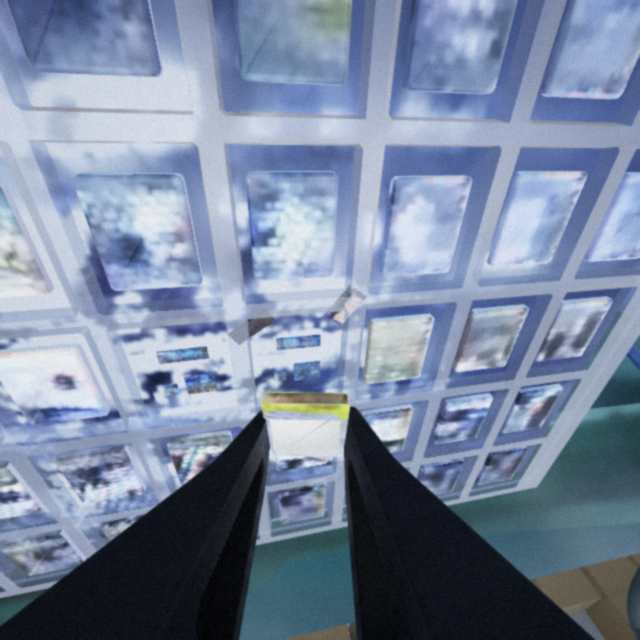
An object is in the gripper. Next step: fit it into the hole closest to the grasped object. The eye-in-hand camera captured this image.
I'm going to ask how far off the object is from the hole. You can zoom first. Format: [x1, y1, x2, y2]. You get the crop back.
[190, 260, 420, 490]
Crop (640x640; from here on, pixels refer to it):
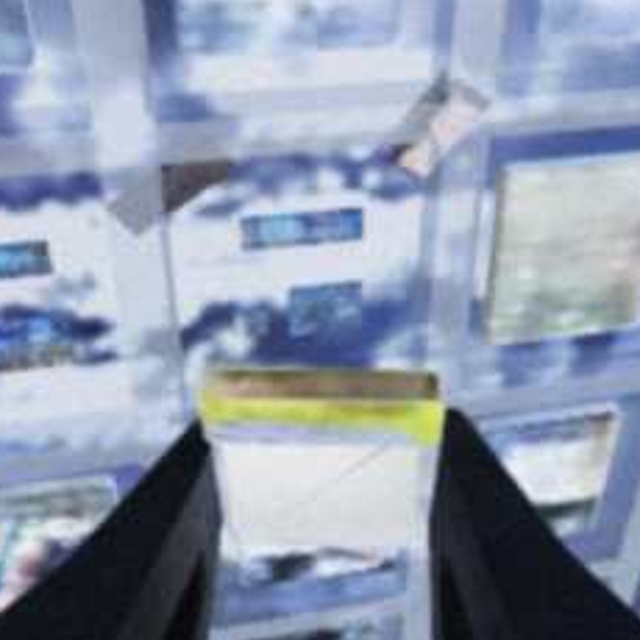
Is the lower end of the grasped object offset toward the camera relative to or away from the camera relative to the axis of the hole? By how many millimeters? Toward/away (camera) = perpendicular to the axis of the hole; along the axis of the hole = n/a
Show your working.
Leading end at [327, 444], hole at [304, 296]
Gap along the axis ≈ 21.6 mm
Pushed straight in, it lands at [302, 323]
Its miss has a component of 26.1 px away from the camera
Scale that way ≈ 5.4 px/mm
Offset = 26.1 / 5.4 = 4.8 mm
=> 4.8 mm away
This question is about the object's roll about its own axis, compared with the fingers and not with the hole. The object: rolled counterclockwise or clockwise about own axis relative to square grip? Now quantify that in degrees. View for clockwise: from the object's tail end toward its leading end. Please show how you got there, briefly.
Across its leading end, its midline runs from [218, 442] to [436, 445]
Square in the fingers, that would run from [218, 440] to [436, 448]
So it's rolled about 3° counterclockwise
=> 3° counterclockwise
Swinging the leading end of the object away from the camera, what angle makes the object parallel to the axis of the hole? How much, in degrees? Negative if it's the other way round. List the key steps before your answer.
If it were straight, the object would be seen about 50° from end-on
It's seen about 59° from end-on
Its tail end leans 59 - 50 = 9° away from the camera, so its leading end points toward the camera
=> 9
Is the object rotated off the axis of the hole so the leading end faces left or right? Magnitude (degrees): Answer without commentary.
14° right
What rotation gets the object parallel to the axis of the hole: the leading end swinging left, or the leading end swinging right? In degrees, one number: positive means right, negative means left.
-14
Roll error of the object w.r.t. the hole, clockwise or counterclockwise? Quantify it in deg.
3° counterclockwise
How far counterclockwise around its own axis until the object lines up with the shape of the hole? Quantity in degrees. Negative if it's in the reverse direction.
-3
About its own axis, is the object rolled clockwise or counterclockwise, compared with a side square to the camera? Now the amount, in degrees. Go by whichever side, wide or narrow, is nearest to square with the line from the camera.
4° counterclockwise
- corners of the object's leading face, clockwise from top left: [201, 362], [443, 365], [430, 511], [233, 508]
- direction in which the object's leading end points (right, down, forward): [0.02, -0.67, 0.74]
